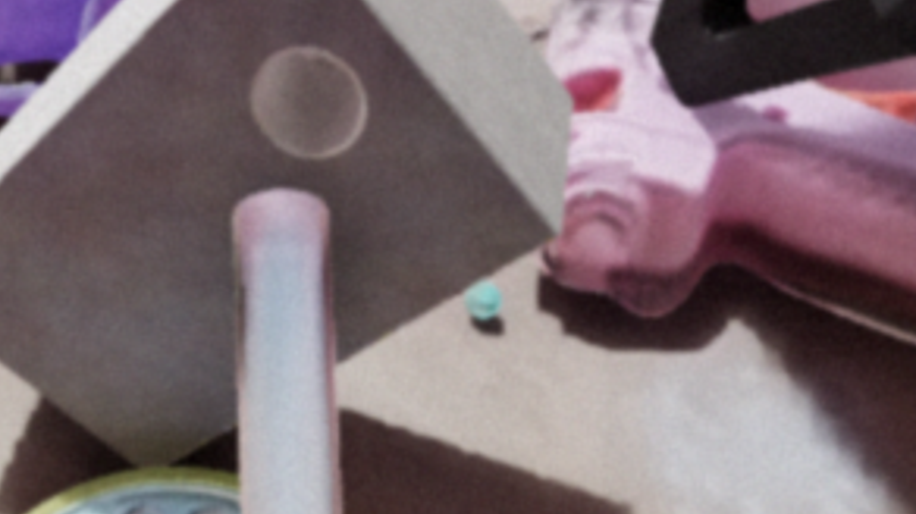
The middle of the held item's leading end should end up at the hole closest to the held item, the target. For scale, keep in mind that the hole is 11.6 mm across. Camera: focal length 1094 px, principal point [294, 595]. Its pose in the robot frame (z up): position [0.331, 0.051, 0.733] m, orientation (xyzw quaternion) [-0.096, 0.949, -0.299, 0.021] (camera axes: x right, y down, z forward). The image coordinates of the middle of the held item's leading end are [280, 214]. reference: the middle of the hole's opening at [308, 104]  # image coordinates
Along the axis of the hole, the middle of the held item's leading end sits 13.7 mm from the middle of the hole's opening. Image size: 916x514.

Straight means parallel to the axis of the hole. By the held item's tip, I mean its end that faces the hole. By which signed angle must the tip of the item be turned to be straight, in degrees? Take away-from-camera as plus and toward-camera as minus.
+22°
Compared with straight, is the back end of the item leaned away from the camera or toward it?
Away from the camera
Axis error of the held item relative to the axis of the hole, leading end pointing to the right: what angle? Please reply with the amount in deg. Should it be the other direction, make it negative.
-19
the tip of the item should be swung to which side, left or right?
right
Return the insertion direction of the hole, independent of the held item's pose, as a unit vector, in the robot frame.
[0.00, -1.00, 0.00]
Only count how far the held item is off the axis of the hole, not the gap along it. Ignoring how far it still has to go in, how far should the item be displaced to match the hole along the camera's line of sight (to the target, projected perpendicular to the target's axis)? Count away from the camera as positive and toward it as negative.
-4 mm
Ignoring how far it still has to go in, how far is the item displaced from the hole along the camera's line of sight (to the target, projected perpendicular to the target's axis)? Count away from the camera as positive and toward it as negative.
+4 mm
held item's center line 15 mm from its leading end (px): [285, 349]
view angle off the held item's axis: 61 deg
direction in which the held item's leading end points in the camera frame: [-0.03, -0.99, 0.16]
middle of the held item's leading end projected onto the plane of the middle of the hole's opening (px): [305, 140]
